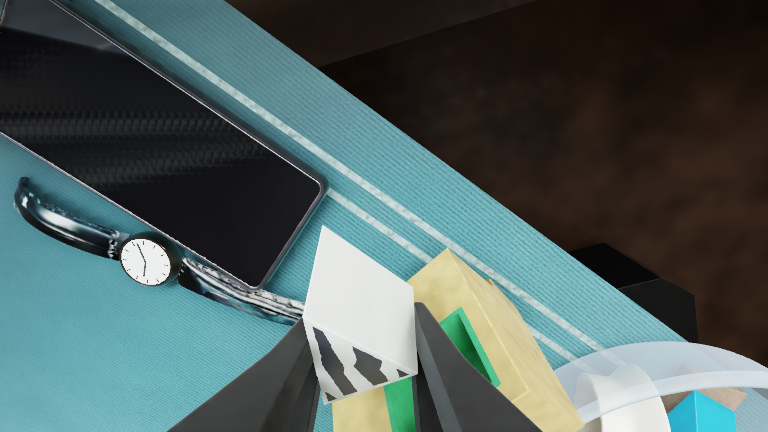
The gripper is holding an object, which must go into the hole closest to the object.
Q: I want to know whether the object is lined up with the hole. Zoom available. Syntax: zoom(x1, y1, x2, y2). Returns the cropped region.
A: zoom(200, 72, 560, 432)
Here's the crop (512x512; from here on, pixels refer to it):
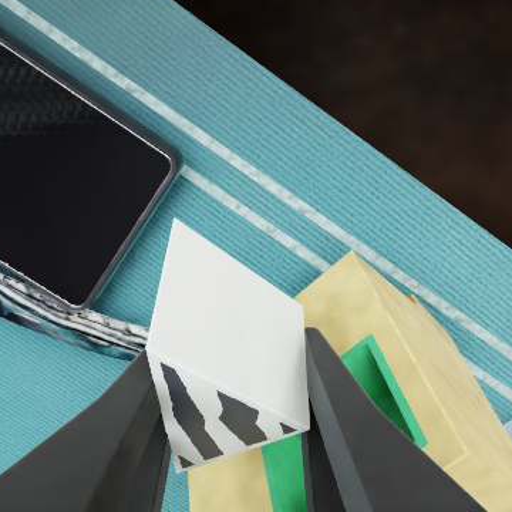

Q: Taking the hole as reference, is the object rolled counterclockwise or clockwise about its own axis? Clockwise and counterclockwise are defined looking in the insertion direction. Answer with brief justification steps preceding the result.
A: Across its leading end, its midline runs from (238, 454) to (244, 335)
Matched to the hole, that would run from (252, 447) to (233, 343)
So it's rolled about 16° clockwise
So: Clockwise

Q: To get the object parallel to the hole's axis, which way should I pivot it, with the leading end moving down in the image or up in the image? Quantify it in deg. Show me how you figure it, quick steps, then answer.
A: Leading end at (241, 389)
30 mm back along its center line: (140, 338)
If it were straight, that would be at (140, 338)
The difference has a component of 0.6 px down in the image
At about 5.15 px/mm, that's 0.6 / 5.15 = 0.1 mm
Its rear end leans asin(0.1 / 30) = 0° that way
So: 0°

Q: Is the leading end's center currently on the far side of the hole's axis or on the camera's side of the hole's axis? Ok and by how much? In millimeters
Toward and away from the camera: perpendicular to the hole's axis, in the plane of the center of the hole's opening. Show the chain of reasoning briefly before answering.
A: Leading end at (241, 389), hole at (328, 430)
Gap along the axis ≈ 30.5 mm
Pushed straight in, it lands at (319, 429)
Its miss has a component of 8.7 px away from the camera
Scale that way ≈ 2.96 px/mm
Offset = 8.7 / 2.96 = 2.9 mm
So: Far side, 2.9 mm

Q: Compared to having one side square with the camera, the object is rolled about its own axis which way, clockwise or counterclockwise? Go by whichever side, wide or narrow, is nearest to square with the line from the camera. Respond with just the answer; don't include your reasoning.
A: Counterclockwise
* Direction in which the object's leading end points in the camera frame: [0.68, 0.54, 0.50]
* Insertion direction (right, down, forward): [0.67, 0.55, 0.50]
